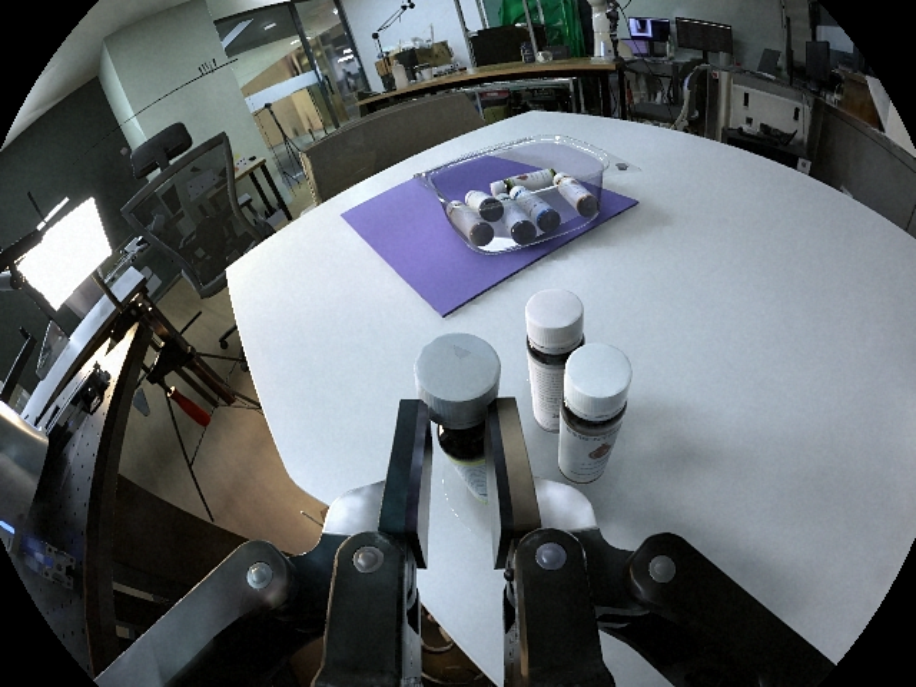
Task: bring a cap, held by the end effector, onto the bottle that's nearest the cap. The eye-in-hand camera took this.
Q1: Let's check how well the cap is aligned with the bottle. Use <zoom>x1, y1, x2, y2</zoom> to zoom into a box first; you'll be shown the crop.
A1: <zoom>400, 320, 560, 480</zoom>
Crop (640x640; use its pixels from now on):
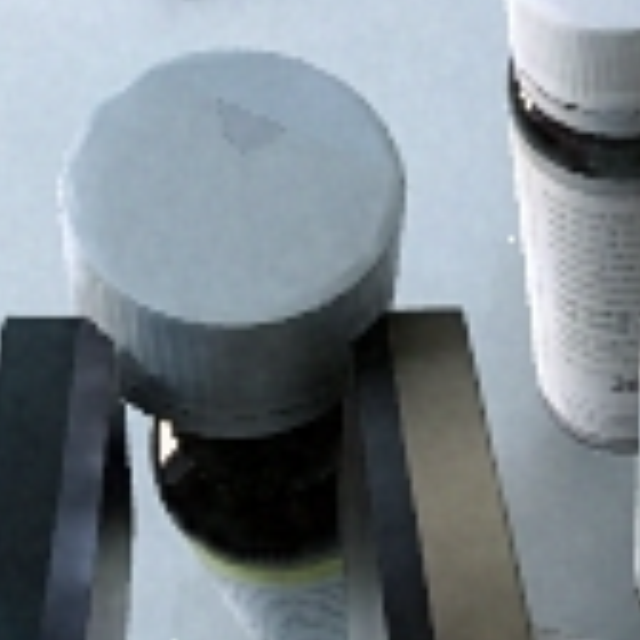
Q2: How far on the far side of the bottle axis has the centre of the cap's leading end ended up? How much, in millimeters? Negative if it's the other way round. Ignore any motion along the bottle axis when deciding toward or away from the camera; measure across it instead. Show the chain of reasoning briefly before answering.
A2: Lower end at [233, 296], bottle at [258, 379]
Gap along the axis ≈ 16.5 mm
Pushed straight on, it lands at [282, 411]
Its miss has a component of 39.4 px toward the camera
Scale that way ≈ 10.85 px/mm
Offset = 39.4 / 10.85 = 3.6 mm
So: -3.6
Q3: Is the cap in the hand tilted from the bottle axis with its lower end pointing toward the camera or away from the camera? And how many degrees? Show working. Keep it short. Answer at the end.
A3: Lower end at [233, 296]
10 mm back along its center line: [233, 211]
If it were straight, that would be at [196, 209]
The difference has a component of 13.8 px toward the camera
At about 12.44 px/mm, that's 13.8 / 12.44 = 1.1 mm
Its upper end leans asin(1.1 / 10) = 6° that way, so its lower end points away from the camera
So: 6° away
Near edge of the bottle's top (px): [293, 461]
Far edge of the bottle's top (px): [225, 303]
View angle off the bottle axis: 32°
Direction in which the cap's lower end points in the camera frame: [0.00, 0.65, 0.76]
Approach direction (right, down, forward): [0.23, 0.65, 0.72]
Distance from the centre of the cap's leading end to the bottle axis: 3.7 mm
